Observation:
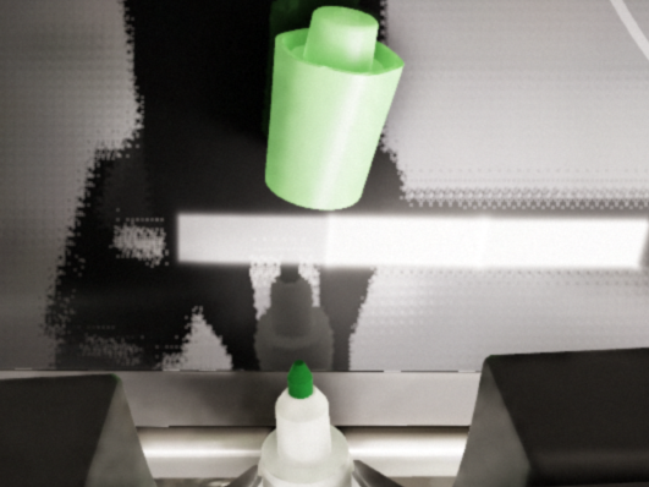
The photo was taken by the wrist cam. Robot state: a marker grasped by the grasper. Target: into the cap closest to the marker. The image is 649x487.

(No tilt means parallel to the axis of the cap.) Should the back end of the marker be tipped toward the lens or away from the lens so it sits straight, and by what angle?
Away from the lens, 2°

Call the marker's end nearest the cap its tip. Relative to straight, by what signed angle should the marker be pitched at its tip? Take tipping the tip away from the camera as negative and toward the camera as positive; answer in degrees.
+2°

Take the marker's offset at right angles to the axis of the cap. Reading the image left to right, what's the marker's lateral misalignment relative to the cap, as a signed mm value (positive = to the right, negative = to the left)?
+3.5 mm

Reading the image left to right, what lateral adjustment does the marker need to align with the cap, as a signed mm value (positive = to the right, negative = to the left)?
-3.5 mm

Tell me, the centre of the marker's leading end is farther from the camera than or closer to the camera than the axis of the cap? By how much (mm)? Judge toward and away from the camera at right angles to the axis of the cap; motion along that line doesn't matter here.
closer, 6.4 mm

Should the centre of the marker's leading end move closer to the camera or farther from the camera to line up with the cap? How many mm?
farther, 6.4 mm

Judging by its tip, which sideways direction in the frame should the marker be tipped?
Right
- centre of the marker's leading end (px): (298, 362)
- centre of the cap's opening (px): (313, 184)
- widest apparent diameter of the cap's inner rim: 89 px
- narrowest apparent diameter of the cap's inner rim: 42 px
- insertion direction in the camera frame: [0.16, -0.88, -0.45]
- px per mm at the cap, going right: 6.3
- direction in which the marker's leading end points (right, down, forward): [-0.05, -0.92, -0.39]
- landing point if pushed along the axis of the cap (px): (331, 208)
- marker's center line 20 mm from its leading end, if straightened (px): (281, 447)
